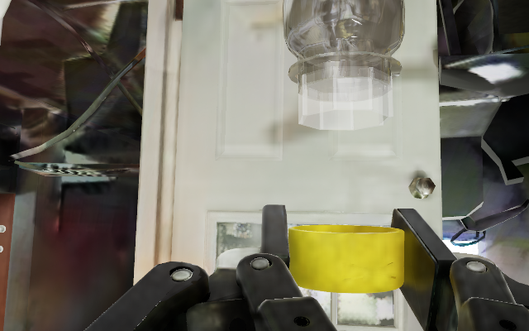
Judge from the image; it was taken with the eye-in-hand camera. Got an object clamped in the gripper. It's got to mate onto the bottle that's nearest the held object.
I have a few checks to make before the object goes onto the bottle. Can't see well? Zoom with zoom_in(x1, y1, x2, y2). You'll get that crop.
zoom_in(230, 70, 470, 310)
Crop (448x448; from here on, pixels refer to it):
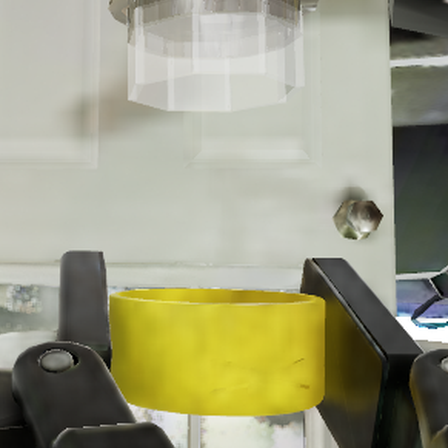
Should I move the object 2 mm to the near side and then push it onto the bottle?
Not yet. Swing the object's tail end 6° to the near side, pivoting on its leading end. Then make that move, and guide it straight on.
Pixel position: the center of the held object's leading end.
[215, 295]
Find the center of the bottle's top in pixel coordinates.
[213, 94]
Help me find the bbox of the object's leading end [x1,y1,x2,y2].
[108, 288, 324, 304]
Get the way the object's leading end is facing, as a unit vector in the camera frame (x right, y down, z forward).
[0.01, -1.00, 0.05]
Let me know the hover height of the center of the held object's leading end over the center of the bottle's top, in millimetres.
33 mm
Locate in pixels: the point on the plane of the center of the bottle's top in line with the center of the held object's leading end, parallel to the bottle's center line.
[214, 96]
